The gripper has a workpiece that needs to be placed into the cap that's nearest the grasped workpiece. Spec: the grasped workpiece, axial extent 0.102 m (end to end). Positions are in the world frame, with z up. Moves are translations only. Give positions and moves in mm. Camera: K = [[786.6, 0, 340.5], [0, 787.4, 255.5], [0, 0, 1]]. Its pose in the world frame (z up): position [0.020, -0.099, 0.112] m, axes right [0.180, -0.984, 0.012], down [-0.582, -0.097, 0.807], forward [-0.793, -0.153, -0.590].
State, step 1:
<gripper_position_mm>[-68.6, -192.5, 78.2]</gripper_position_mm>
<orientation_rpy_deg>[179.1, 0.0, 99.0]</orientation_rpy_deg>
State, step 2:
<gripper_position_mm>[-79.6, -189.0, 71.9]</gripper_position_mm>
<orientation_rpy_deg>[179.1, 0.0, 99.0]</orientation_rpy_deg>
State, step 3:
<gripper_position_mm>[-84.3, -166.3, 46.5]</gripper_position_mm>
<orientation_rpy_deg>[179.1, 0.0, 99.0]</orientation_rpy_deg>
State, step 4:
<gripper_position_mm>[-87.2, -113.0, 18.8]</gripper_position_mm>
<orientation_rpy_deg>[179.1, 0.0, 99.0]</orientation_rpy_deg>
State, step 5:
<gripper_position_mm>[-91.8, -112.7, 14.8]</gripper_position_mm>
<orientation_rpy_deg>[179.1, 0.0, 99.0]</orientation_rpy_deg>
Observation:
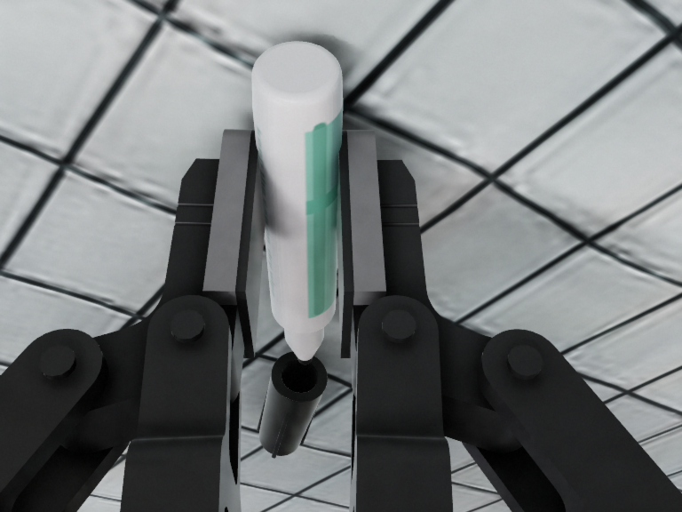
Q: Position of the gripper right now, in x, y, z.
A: [-91.8, -112.7, 14.8]

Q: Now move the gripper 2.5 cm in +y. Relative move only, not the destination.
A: [0.0, 25.0, 0.0]

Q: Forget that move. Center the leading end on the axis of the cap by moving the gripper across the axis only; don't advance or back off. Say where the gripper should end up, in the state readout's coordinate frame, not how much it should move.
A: [-91.8, -112.8, 14.9]
